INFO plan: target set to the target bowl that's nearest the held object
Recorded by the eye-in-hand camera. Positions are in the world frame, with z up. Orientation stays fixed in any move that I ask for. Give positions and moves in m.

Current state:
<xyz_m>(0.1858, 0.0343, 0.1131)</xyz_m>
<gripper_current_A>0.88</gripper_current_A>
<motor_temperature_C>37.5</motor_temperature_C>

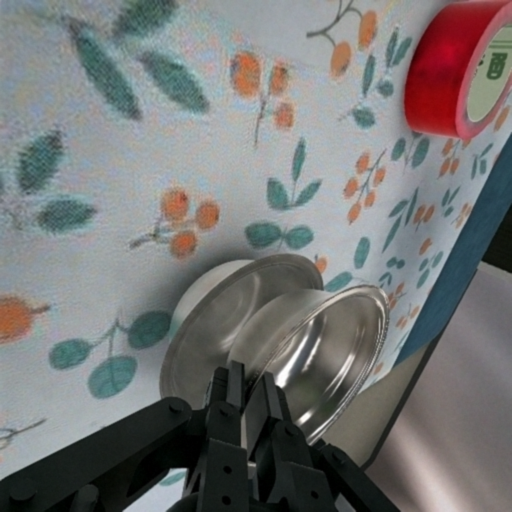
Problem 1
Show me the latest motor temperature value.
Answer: 37.5 C
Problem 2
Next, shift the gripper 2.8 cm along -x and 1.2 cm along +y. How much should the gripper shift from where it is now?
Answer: (-0.0280, 0.0120, 0.0000)
